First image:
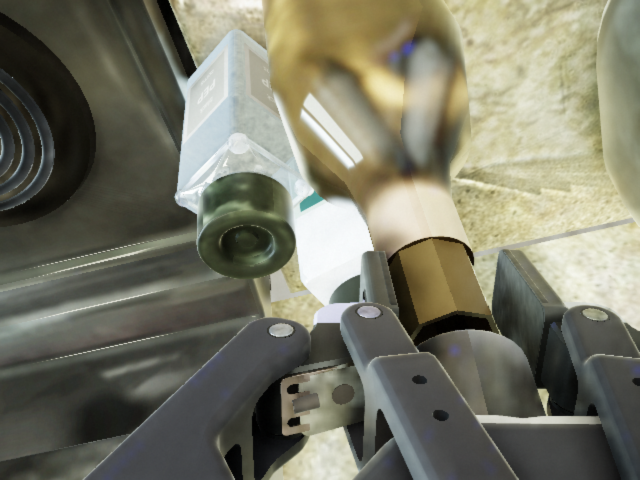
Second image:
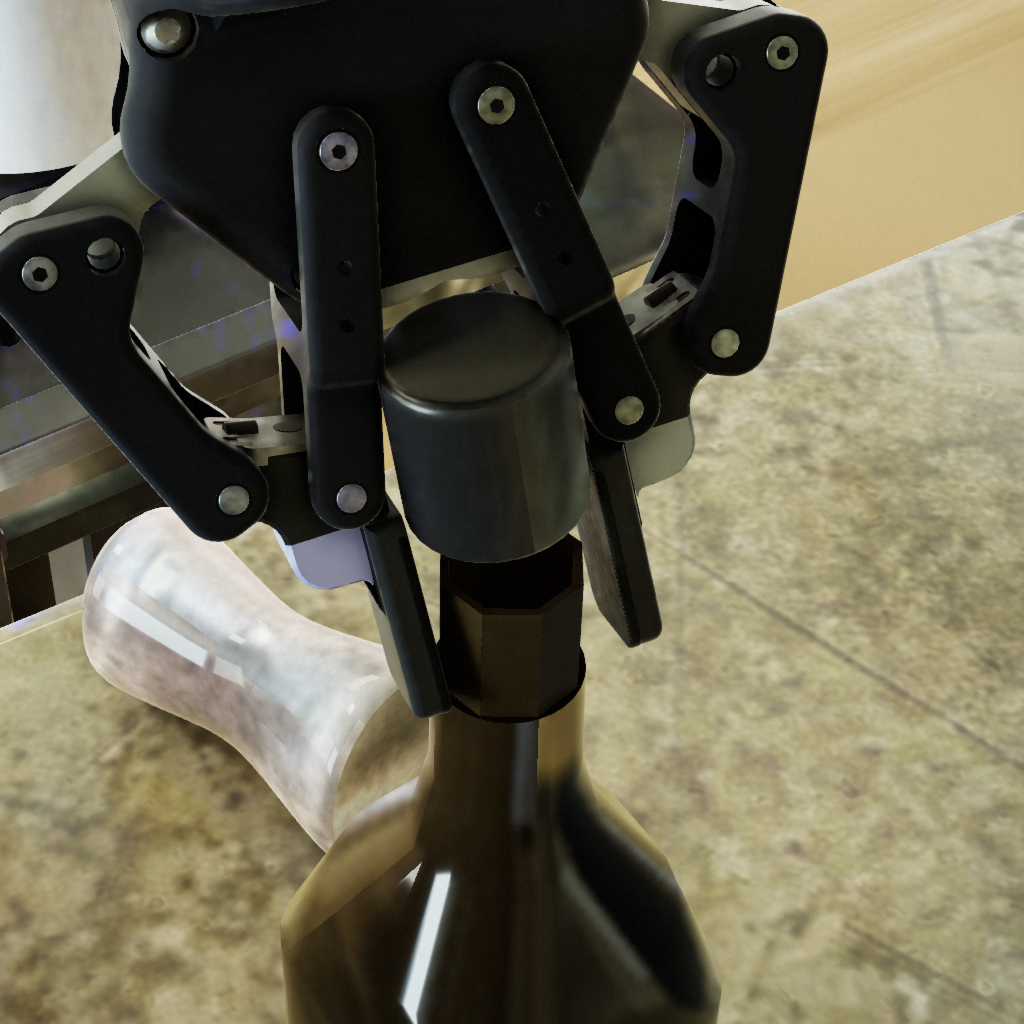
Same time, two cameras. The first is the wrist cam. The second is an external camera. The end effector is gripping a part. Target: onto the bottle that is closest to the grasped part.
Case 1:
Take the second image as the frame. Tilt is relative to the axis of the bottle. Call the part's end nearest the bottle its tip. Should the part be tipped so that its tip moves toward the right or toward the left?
Its tip should move toward the left.
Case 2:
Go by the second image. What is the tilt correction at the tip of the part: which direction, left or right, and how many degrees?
Left, 8°
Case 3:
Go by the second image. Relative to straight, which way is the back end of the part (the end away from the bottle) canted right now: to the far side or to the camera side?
Far side
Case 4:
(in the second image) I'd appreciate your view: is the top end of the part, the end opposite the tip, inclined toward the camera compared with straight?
No
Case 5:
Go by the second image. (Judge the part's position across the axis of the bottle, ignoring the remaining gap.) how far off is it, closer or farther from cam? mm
farther, 2.9 mm
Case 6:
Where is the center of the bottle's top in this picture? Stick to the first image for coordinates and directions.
[451, 341]
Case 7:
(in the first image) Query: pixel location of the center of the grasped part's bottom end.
[460, 369]
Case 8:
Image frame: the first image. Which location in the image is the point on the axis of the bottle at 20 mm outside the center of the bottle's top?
[474, 411]
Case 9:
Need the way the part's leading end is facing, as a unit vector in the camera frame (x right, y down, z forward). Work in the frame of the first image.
[0.01, -0.63, 0.77]
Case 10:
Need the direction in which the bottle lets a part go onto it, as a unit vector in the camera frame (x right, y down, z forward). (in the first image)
[-0.11, -0.70, 0.71]
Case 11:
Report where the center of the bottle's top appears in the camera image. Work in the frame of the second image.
[511, 562]
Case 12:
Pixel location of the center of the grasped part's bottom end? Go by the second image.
[498, 503]
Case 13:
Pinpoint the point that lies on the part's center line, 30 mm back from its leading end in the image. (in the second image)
[473, 361]
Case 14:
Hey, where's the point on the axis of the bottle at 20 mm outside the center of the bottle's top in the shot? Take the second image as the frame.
[514, 475]
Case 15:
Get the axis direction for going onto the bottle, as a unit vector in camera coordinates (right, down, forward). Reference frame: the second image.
[-0.02, 0.72, 0.70]
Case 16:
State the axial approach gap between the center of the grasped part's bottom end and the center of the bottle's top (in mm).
10.8 mm
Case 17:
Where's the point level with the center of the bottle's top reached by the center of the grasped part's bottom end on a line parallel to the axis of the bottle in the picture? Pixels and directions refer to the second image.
[497, 549]
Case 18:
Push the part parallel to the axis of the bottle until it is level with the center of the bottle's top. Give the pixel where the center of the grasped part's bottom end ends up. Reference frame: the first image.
[449, 333]
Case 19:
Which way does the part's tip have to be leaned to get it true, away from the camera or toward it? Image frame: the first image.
Toward
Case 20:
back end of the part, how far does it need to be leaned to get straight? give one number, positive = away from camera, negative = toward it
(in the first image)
+7°
